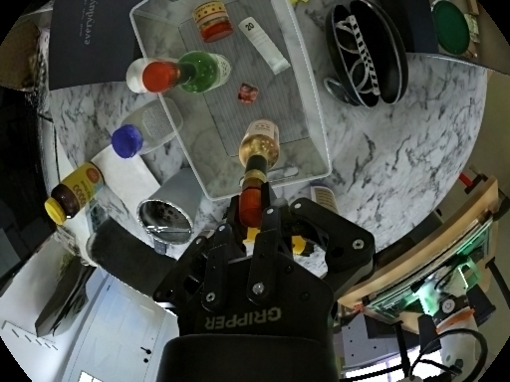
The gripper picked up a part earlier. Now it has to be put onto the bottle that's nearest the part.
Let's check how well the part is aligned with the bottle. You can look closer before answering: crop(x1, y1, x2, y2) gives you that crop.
crop(210, 140, 310, 240)
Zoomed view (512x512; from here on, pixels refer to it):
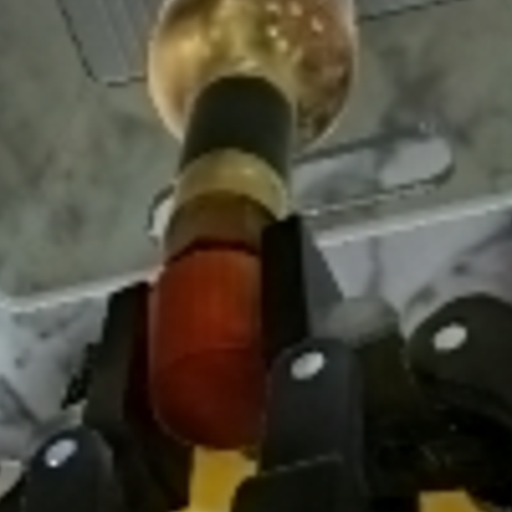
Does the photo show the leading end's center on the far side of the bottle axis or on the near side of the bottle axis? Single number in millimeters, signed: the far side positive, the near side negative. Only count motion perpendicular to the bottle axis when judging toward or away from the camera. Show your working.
Leading end at [220, 305], bottle at [220, 283]
Gap along the axis ≈ 2.0 mm
Pushed straight on, it lands at [221, 298]
Its miss has a component of 14.1 px to the far side
Scale that way ≈ 4.96 px/mm
Offset = 14.1 / 4.96 = 2.8 mm
So: 2.8
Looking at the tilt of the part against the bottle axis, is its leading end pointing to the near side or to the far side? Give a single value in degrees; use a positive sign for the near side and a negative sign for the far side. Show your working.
If it were straight, the part would be seen about 37° from end-on
It's seen about 39° from end-on
Its tail end leans 39 - 37 = 2° to the far side, so its leading end points to the near side
So: 2
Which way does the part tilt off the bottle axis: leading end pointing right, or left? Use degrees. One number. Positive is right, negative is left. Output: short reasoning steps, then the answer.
Leading end at [220, 305]
20 mm back along its center line: [219, 390]
If it were straight, that would be at [209, 386]
The difference has a component of 10.2 px right
At about 6.8 px/mm, that's 10.2 / 6.8 = 1.5 mm
Its tail end leans asin(1.5 / 20) = 4° that way, so its leading end points left
So: -4
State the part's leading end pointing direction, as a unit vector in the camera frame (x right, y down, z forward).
[0.01, -0.59, 0.81]
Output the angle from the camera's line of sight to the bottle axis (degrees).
36 degrees
